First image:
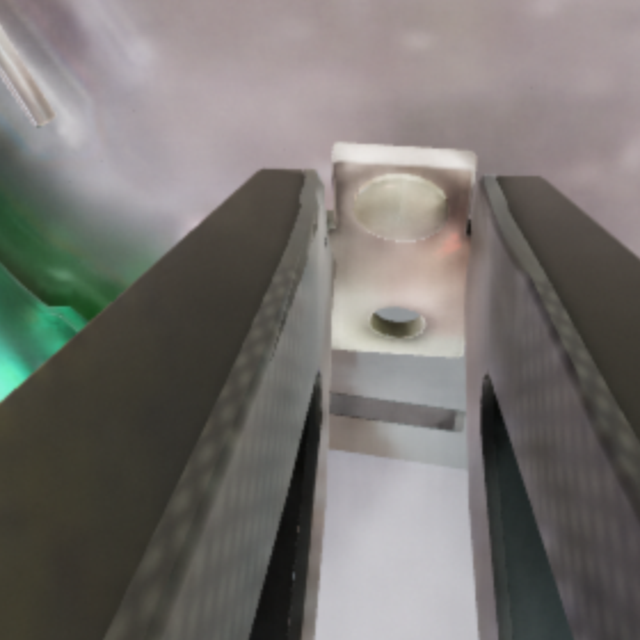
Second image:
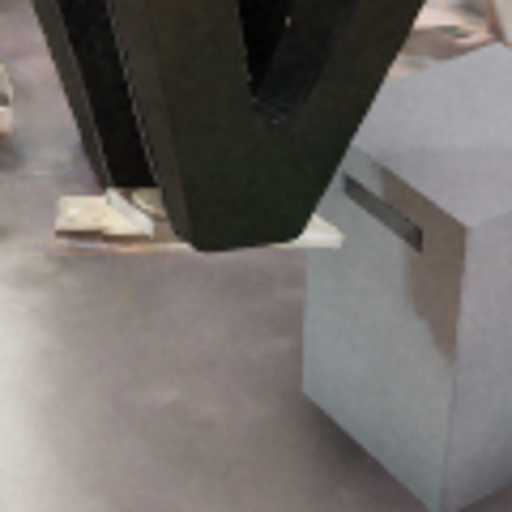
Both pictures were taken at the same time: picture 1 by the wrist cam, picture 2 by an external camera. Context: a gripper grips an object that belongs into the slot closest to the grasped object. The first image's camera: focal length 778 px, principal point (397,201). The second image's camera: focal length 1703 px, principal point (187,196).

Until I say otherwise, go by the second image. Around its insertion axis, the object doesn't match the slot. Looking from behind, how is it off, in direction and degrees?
Counter-clockwise by 6.8°
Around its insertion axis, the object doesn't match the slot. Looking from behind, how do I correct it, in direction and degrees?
Clockwise by 6.8°
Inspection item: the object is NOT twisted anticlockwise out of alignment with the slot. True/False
False
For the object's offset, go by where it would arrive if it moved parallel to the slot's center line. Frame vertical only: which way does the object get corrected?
Toward the bottom
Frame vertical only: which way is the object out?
Toward the top
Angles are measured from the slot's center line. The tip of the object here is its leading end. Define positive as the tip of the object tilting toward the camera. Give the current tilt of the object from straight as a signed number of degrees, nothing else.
-12.7
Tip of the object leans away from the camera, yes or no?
Yes
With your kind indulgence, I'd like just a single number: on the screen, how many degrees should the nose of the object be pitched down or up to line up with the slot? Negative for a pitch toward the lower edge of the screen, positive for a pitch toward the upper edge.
+18.7°
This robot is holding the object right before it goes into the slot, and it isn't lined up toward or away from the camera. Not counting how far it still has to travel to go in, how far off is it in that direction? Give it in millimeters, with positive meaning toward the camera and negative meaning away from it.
+0.6 mm
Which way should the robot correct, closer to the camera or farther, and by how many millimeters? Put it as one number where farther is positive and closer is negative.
+0.6 mm
